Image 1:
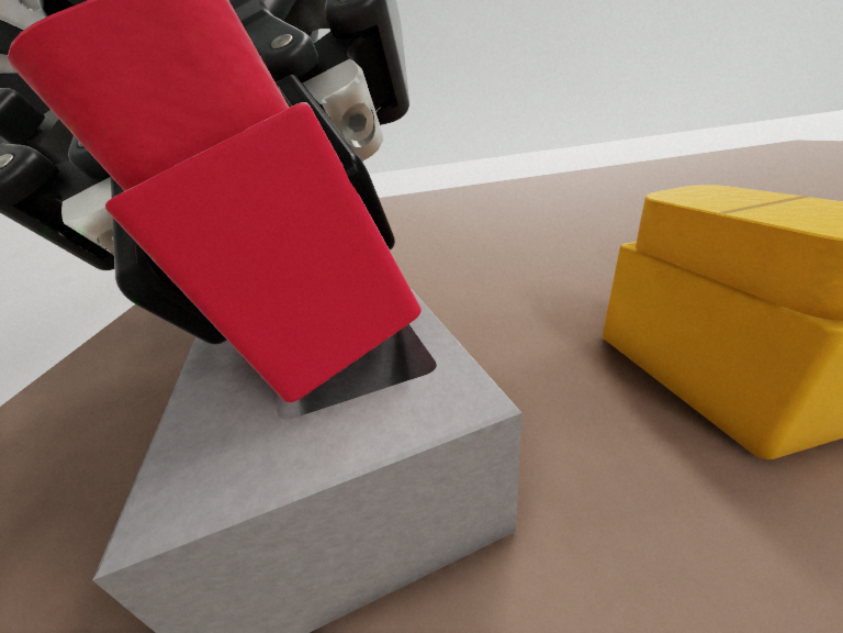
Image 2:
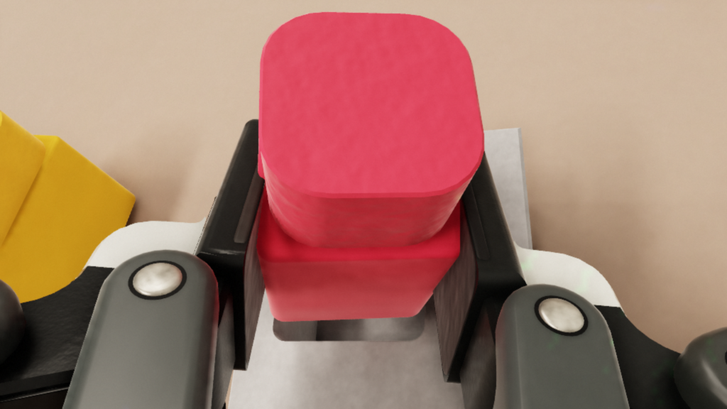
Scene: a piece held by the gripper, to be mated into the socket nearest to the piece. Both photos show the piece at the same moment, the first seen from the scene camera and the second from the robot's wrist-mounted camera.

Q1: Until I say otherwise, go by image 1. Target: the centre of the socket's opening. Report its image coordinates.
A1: (349, 351)
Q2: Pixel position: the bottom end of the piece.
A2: (341, 329)
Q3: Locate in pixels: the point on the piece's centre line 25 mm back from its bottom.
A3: (270, 228)
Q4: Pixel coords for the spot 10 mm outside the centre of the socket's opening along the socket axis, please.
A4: (340, 314)
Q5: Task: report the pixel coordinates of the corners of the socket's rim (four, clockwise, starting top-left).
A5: (277, 337), (396, 305), (441, 369), (277, 423)
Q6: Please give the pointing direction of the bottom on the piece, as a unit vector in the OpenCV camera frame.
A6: [0.41, 0.76, 0.50]
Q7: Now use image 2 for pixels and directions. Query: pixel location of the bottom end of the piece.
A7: (344, 247)
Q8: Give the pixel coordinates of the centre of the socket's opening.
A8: (350, 266)
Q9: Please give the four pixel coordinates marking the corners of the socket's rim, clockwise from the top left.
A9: (287, 204), (424, 195), (424, 340), (270, 341)
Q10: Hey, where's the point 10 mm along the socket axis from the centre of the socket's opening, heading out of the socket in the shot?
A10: (338, 249)
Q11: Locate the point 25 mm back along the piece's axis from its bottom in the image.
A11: (353, 199)
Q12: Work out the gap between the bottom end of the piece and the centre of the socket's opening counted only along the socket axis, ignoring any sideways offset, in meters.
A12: 0.007
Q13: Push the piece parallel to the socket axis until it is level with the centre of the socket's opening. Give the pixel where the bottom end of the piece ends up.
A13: (352, 259)
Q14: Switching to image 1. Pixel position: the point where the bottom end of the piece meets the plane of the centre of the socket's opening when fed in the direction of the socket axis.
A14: (348, 355)
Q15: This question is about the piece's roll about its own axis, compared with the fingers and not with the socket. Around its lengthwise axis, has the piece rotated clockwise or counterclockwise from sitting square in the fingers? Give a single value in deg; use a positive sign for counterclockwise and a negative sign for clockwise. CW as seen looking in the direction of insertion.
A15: +7
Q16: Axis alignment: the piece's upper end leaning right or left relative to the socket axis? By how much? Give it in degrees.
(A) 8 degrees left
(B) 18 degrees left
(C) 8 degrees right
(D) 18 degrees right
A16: B
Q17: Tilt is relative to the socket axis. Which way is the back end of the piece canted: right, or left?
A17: It's canted left.
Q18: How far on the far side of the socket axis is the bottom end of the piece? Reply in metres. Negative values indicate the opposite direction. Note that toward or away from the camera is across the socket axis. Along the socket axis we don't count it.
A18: -0.002
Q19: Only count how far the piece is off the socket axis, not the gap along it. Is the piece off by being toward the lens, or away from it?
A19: Toward the lens, 2 mm.
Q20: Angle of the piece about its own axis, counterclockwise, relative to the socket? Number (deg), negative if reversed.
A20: +6
